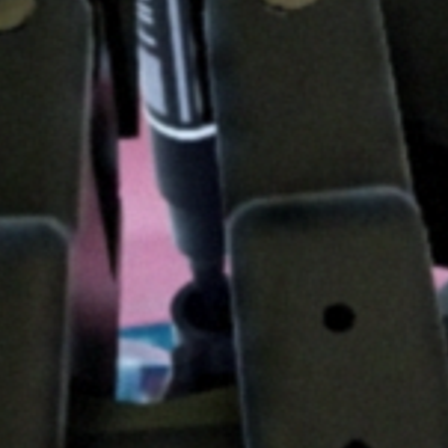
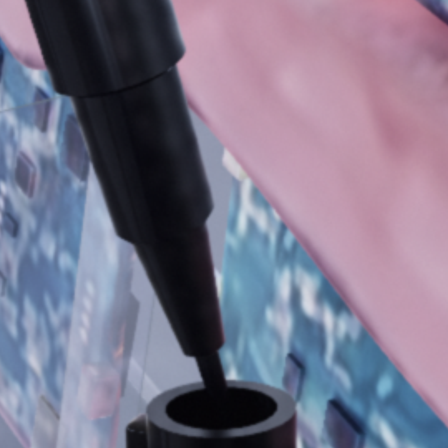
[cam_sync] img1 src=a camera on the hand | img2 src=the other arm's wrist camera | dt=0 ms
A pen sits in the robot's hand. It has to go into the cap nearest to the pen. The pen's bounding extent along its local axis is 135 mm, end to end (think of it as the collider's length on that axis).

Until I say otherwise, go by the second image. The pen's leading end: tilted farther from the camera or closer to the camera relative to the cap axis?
farther
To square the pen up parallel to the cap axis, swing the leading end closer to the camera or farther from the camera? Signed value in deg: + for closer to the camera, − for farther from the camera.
4.2
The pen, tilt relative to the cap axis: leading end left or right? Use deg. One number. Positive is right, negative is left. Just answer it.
13.7
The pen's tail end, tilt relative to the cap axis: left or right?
left
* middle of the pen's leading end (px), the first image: x=211, y=303
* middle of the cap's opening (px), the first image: x=216, y=307
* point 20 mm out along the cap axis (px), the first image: x=203, y=177
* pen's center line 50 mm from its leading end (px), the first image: x=184, y=40
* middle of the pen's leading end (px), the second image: x=220, y=399
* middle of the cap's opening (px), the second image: x=221, y=409
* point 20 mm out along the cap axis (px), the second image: x=213, y=145
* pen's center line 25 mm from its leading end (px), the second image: x=125, y=87
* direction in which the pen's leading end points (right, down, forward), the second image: [0.26, 0.91, 0.34]
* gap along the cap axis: 1 mm
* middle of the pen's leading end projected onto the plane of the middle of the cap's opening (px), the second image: x=220, y=406
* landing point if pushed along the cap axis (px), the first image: x=212, y=307
